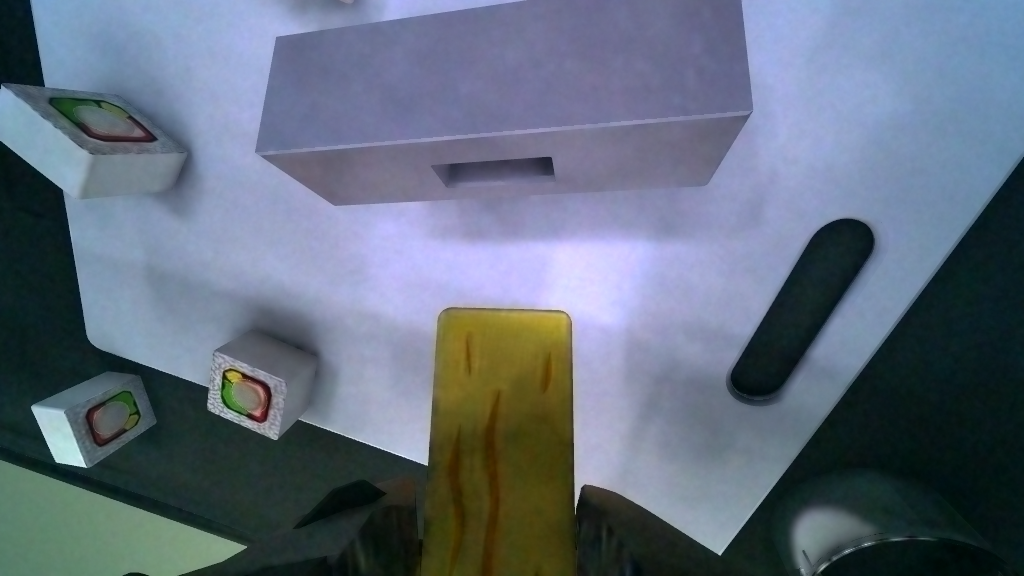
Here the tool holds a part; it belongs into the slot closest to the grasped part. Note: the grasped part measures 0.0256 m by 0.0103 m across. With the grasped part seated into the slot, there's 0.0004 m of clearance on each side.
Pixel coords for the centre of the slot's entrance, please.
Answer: (494, 173)
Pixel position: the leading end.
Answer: (504, 312)
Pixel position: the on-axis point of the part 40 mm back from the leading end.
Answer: (499, 534)
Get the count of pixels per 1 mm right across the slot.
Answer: 4.5
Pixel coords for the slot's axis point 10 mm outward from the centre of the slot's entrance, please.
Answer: (493, 215)
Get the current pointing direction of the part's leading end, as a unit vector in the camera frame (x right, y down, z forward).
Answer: [0.02, -0.97, 0.25]
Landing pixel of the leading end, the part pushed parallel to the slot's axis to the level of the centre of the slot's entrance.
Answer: (509, 170)
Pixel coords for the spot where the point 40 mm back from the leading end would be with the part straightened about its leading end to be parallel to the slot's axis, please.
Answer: (497, 530)
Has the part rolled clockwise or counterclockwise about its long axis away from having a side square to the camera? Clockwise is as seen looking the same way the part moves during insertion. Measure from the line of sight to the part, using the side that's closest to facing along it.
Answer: Clockwise
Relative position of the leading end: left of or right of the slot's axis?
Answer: Right
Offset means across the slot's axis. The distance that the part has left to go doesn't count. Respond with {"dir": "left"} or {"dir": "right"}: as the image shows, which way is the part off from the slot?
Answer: {"dir": "right"}
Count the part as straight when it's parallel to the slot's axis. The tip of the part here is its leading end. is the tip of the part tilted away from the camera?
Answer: yes
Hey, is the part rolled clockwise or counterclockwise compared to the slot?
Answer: Clockwise
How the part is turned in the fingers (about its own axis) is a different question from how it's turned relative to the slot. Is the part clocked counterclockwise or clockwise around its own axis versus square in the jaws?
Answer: Clockwise
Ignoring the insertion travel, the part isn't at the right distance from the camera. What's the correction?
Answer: Move it farther from the camera.
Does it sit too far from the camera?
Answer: No.
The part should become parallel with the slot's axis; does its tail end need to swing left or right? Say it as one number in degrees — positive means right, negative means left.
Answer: -1
